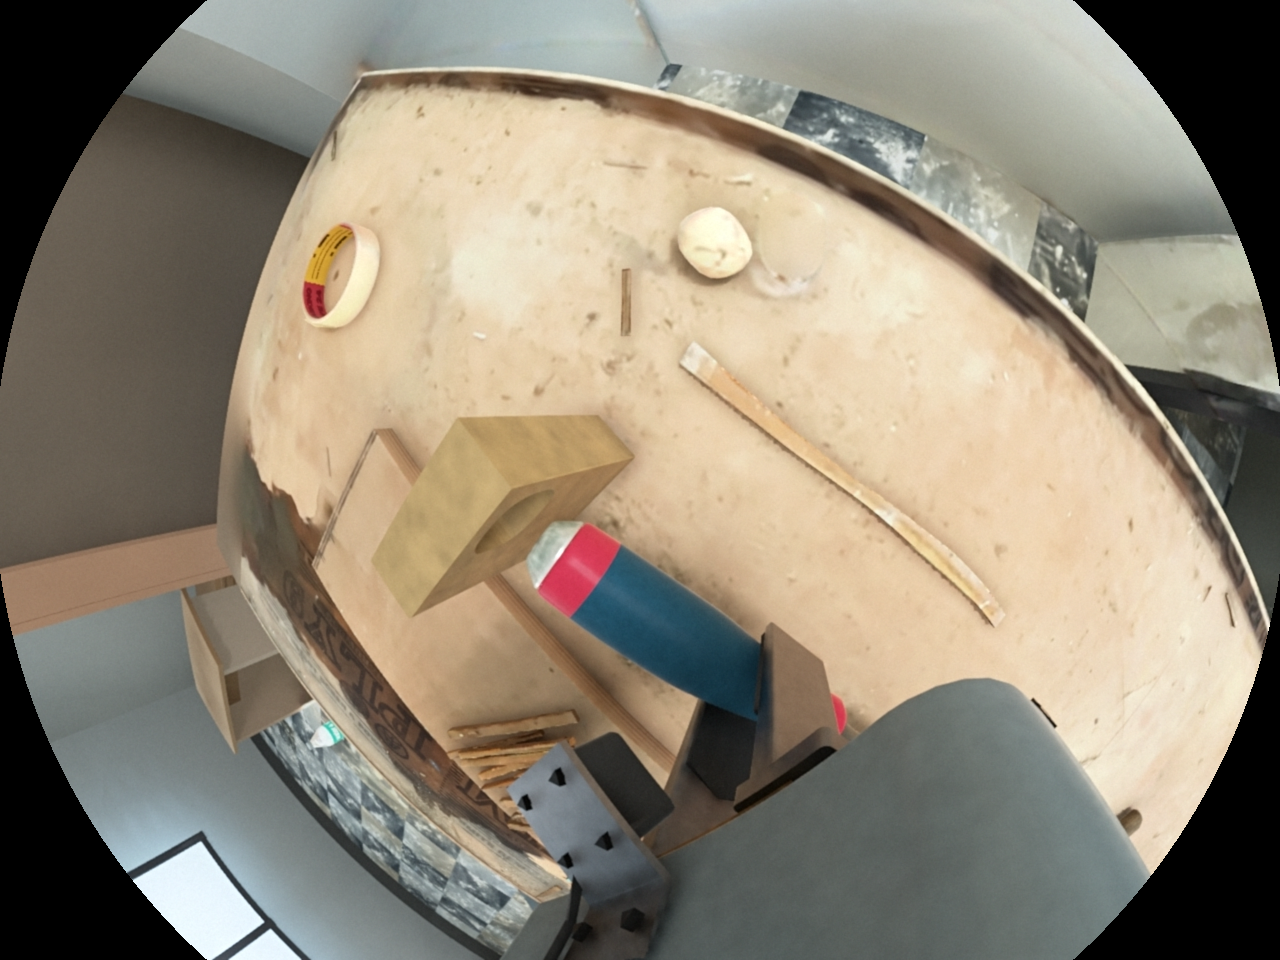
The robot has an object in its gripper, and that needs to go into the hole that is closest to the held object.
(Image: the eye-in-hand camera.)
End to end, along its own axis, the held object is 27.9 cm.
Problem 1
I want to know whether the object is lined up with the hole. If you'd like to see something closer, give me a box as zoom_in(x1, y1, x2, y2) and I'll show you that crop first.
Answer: zoom_in(370, 400, 750, 780)
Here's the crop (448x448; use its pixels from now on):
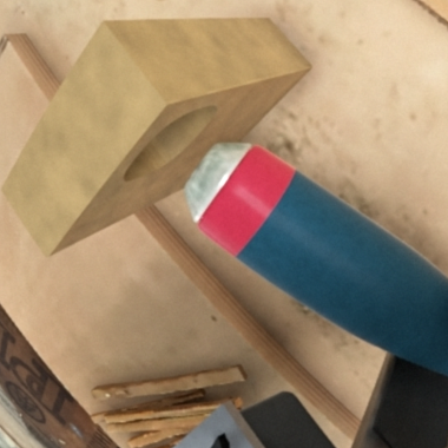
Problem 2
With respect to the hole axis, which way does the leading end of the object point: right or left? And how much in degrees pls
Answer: Left, 14 deg
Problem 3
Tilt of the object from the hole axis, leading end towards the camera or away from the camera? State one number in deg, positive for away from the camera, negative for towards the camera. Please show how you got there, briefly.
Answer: If it were straight, the object would be seen about 80° from end-on
It's seen about 86° from end-on
Its tail end leans 86 - 80 = 6° away from the camera, so its leading end points towards the camera
Answer: -6
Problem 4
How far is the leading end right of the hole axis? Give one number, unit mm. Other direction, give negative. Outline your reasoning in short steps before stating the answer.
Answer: Leading end at [198, 164], hole at [170, 143]
Gap along the axis ≈ 10.7 mm
Pushed straight in, it lands at [177, 138]
Its miss has a component of 8.3 px right
Scale that way ≈ 3.19 px/mm
Offset = 8.3 / 3.19 = 2.6 mm
Answer: +2.6
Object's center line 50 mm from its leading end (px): [330, 257]
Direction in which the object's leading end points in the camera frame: [-0.81, -0.59, -0.03]
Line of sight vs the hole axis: 76 deg
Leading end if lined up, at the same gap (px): [192, 170]
